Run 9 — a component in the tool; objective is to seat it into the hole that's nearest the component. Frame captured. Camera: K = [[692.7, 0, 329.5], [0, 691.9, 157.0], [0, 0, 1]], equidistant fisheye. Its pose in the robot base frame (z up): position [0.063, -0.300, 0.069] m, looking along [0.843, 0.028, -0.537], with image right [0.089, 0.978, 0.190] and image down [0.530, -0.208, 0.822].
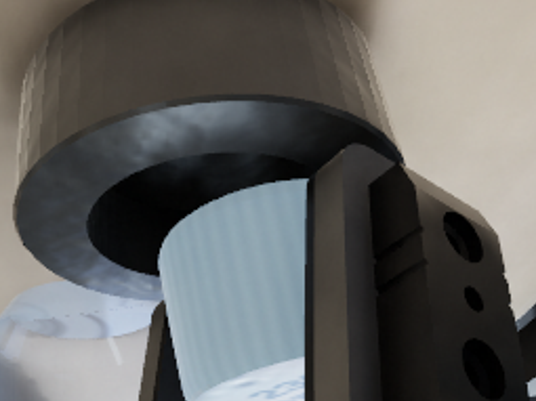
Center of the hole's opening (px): (213, 225)
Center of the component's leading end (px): (275, 240)
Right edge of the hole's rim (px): (338, 207)
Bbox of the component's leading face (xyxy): [158, 176, 388, 289]
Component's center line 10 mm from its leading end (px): (289, 304)
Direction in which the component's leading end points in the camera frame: [-0.23, -0.82, 0.52]
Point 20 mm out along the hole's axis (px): (231, 358)
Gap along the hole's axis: 3.0 mm
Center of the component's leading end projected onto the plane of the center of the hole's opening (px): (272, 222)
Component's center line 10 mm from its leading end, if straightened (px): (286, 304)
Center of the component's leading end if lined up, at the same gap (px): (216, 244)
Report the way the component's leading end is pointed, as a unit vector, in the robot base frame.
[-0.02, -0.04, -1.00]
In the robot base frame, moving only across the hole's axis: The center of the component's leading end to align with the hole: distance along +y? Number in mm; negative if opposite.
-8.1
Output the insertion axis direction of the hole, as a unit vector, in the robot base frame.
[0.00, 0.00, -1.00]
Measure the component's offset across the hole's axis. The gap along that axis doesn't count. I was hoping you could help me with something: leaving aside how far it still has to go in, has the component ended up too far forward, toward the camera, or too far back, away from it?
back
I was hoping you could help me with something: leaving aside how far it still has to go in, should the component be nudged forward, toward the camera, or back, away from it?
forward
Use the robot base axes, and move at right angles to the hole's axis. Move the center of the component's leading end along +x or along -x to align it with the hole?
-x
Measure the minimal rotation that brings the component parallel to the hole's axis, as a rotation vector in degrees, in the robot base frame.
[2, -1, 0]
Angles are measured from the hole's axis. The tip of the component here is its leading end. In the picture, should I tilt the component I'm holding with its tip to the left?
No
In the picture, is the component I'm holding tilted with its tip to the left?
Yes
